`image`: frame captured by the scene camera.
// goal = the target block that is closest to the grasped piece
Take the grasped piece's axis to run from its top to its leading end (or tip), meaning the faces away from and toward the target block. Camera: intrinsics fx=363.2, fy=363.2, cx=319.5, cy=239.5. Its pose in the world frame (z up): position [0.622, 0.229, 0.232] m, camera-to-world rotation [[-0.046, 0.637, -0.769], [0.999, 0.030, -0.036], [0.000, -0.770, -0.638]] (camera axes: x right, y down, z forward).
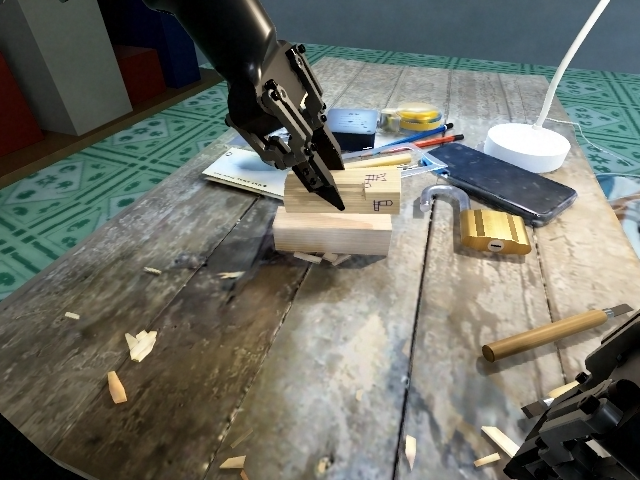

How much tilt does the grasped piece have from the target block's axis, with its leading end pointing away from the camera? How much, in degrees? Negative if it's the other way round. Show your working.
If it were straight, the grasped piece would be seen about 56° from end-on
It's seen about 50° from end-on
Its top leans 56 - 50 = 6° towards the camera, so its leading end points away from the camera
Final answer: 6
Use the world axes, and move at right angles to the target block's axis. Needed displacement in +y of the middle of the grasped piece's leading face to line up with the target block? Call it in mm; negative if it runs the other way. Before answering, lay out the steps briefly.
Move right ≈ -9.3 mm, along [0.01, 1.00, 0.00]
Move away from the camera ≈ 0.9 mm, along [-1.00, 0.01, 0.00]
y: -9.3 × 1.0 + 0.9 × 0.01 = -9.3 mm
Final answer: -9.3
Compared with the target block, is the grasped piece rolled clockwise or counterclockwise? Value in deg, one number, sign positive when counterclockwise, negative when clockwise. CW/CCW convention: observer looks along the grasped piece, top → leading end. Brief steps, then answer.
Across its leading end, its midline runs from [290, 201] to [400, 202]
Matched to the target block, that would run from [289, 206] to [399, 198]
So it's rolled about 7° clockwise
Final answer: -7
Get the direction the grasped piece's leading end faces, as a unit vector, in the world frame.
[-0.12, 0.13, -0.98]
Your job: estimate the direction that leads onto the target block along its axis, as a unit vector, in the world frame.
[0.00, 0.00, -1.00]
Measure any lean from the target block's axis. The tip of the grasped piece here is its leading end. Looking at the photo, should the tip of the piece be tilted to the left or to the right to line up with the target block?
To the left.
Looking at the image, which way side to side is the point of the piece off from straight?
Right
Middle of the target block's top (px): [332, 217]
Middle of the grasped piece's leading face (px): [343, 202]
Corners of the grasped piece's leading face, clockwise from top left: [293, 191], [400, 191], [399, 214], [286, 212]
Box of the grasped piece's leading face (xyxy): [286, 191, 400, 214]
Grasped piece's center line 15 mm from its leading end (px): [341, 189]
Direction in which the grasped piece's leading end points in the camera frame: [0.14, 0.69, 0.71]
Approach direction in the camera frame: [0.00, 0.77, 0.64]
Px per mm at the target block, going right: 1.1
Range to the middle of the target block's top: 34.1 cm
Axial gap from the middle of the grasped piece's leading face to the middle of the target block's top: 17.8 mm
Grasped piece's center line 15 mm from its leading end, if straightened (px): [343, 187]
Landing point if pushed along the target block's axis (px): [342, 218]
